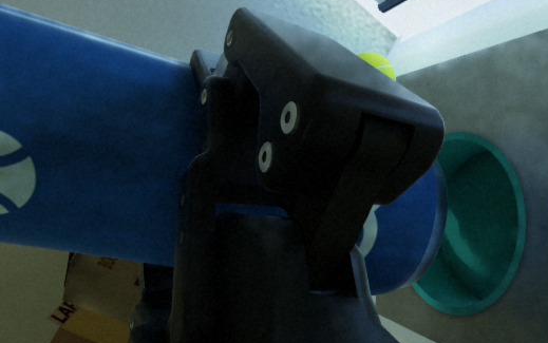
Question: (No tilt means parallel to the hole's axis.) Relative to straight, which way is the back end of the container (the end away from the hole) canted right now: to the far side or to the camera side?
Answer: Far side

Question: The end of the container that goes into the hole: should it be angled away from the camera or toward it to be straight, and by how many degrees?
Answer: Away from the camera, 5°

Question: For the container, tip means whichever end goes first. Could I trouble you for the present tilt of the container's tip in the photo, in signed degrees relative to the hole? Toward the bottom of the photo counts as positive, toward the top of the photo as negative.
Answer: +6°

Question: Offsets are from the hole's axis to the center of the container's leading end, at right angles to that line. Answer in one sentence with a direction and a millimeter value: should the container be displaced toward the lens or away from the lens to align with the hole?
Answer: It should be displaced 3.6 mm toward the lens.
